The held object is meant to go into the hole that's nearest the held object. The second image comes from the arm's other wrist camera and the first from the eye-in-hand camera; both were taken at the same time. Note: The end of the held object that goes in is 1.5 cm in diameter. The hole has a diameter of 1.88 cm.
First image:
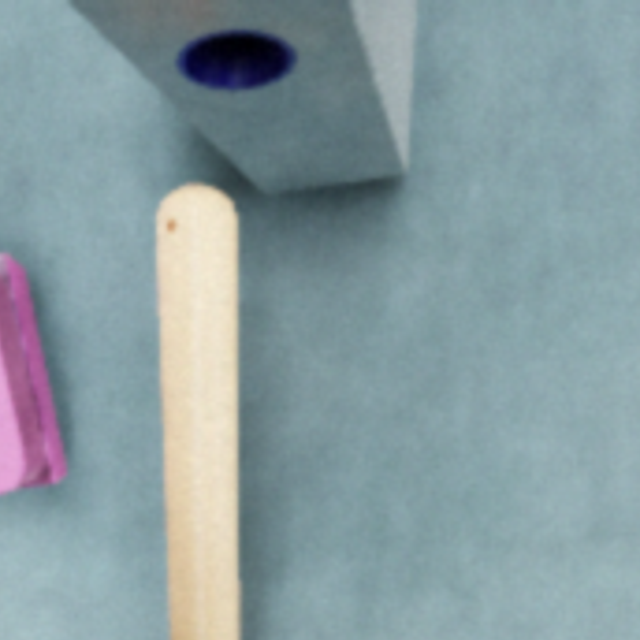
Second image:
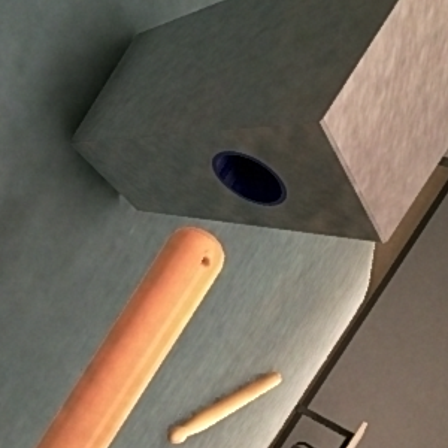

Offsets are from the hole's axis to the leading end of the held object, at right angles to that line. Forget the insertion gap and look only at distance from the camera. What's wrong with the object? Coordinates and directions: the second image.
Too close to the camera.
